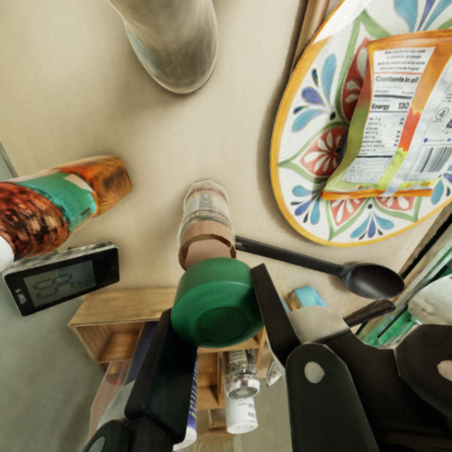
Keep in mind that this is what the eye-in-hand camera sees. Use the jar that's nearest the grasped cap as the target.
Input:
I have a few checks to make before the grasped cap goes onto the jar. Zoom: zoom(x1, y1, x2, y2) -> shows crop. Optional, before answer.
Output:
zoom(150, 200, 300, 350)
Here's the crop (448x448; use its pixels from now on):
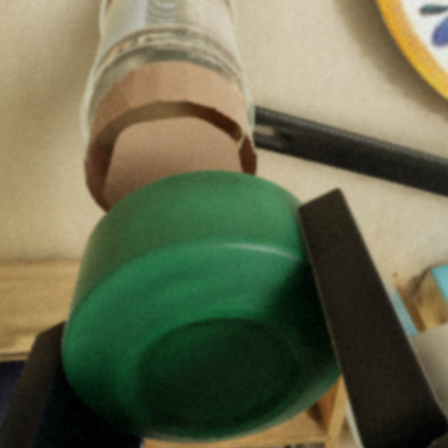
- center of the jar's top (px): x=173, y=177
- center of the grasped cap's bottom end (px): x=205, y=268
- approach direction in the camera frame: [-0.10, -0.49, 0.86]
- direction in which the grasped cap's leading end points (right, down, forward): [-0.11, -0.44, 0.89]
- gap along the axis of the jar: 24.0 mm
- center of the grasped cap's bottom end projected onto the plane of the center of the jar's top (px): x=198, y=174
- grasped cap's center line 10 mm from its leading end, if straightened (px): x=210, y=322
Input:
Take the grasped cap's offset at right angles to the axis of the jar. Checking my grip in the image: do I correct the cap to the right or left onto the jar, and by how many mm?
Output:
Left, 5.0 mm
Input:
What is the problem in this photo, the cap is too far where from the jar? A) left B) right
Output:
B
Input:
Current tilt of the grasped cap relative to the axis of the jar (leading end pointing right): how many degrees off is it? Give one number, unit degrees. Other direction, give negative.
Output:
0
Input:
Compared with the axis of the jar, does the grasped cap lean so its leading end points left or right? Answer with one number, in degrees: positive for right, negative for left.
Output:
0
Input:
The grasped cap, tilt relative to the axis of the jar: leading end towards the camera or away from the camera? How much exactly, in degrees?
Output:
4 degrees away
